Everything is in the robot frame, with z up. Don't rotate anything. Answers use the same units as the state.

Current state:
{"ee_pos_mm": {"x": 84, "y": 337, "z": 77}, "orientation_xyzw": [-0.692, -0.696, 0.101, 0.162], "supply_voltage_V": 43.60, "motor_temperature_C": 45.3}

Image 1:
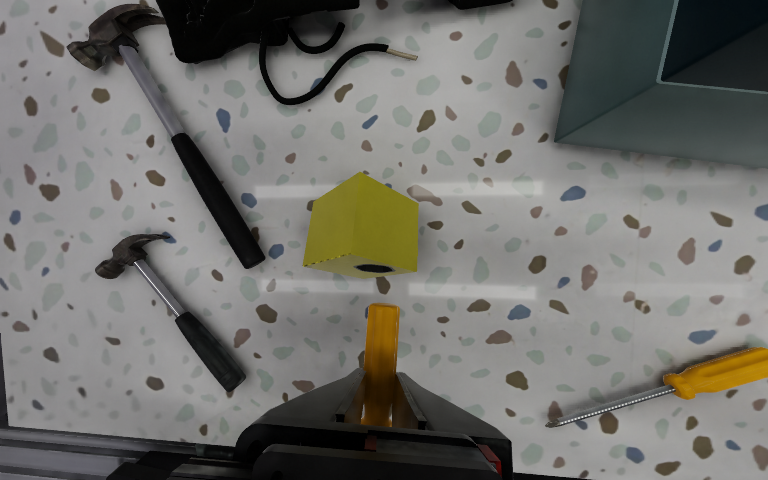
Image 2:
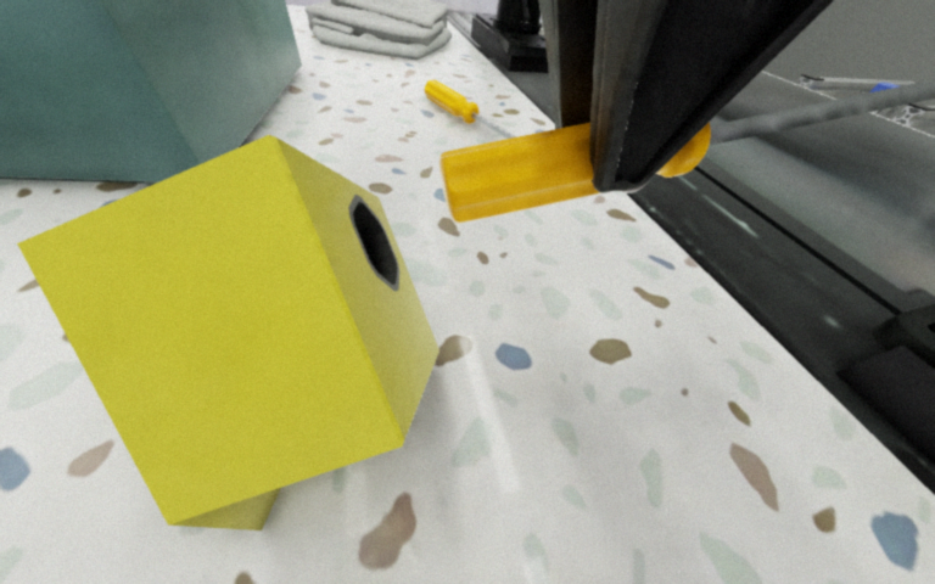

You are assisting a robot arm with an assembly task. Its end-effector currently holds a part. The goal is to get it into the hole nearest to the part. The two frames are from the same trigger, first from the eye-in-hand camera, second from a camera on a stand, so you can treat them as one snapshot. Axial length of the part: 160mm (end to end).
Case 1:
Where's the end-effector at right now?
{"x": 84, "y": 337, "z": 77}
